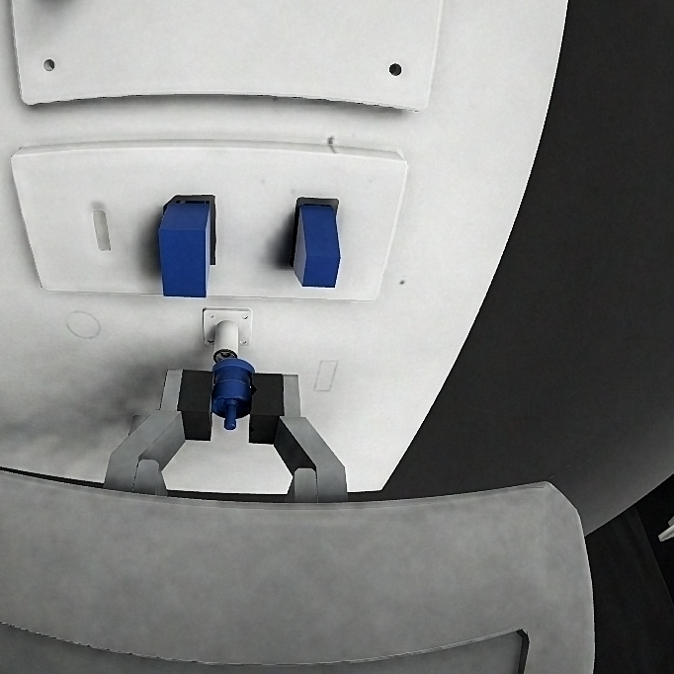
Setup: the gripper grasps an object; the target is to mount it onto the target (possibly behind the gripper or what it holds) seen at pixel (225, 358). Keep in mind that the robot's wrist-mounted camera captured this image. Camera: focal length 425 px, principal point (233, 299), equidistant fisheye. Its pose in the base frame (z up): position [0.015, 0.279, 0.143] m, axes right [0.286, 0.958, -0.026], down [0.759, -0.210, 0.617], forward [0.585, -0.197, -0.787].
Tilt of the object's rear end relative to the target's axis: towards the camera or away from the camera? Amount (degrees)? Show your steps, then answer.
Leading end at (233, 371)
20 mm back along its center line: (230, 421)
If it were straight, that would be at (231, 419)
The difference has a component of 2.1 px away from the camera
At about 1.89 px/mm, that's 2.1 / 1.89 = 1.1 mm
Its rear end leans asin(1.1 / 20) = 3° that way, so its leading end points towards the camera
Answer: away, 3 degrees
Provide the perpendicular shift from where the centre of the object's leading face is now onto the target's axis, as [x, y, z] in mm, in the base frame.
[-0.8, -2.8, 0.0]
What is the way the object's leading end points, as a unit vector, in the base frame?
[-0.05, 0.04, -1.00]
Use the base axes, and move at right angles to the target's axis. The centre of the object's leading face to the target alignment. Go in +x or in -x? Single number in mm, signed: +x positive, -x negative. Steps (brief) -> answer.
Move right ≈ -2.9 mm, along [0.32, 0.95, 0.00]
Move away from the camera ≈ 0.2 mm, along [0.95, -0.32, 0.00]
x: -2.9 × 0.32 + 0.2 × 0.95 = -0.7 mm
Answer: -0.7
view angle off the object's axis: 51 degrees
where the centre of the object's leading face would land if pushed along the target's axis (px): (233, 358)
